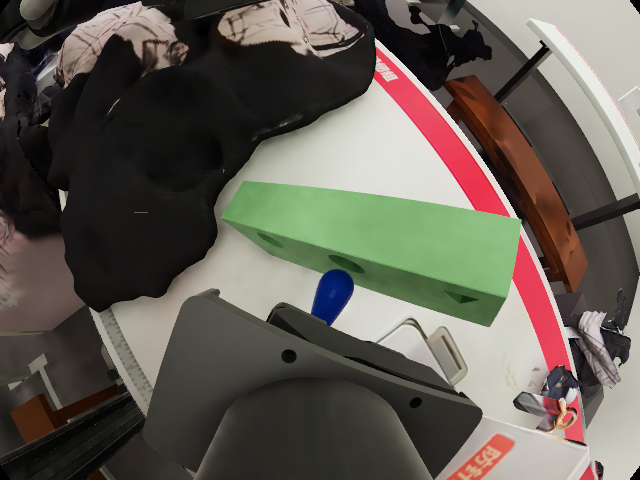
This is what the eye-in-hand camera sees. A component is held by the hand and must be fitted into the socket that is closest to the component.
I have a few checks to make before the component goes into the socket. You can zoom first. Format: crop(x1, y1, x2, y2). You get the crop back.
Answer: crop(290, 230, 400, 340)
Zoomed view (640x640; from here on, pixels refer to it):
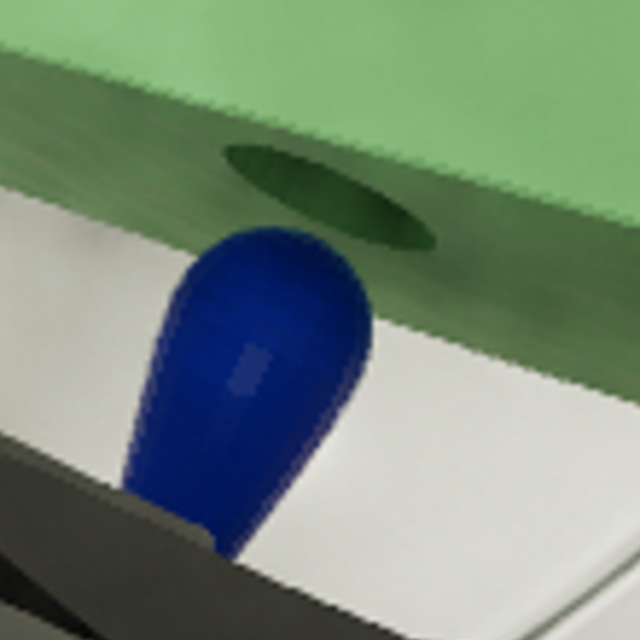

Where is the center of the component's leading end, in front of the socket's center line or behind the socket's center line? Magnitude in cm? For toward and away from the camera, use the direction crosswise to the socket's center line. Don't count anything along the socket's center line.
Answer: Can't tell exactly from this view: somewhere between 0.30 cm in front and 0.80 cm behind. I'd look again from closer, or from another side.

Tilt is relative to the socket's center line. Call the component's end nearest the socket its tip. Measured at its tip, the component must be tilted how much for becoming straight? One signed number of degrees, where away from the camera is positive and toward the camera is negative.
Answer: +14.6°

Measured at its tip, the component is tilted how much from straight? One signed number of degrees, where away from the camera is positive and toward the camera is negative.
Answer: -14.6°

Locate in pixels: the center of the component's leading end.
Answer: [313, 235]

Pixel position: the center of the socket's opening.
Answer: [328, 199]

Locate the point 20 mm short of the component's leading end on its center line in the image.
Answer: [231, 411]

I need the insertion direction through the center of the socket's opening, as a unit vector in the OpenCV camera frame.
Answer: [0.43, -0.86, 0.26]

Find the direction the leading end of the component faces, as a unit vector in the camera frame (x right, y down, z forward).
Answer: [0.41, -0.91, 0.02]

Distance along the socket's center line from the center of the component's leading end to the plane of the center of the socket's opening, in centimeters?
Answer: 0.34 cm

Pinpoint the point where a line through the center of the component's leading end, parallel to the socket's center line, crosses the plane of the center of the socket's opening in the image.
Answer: [327, 206]
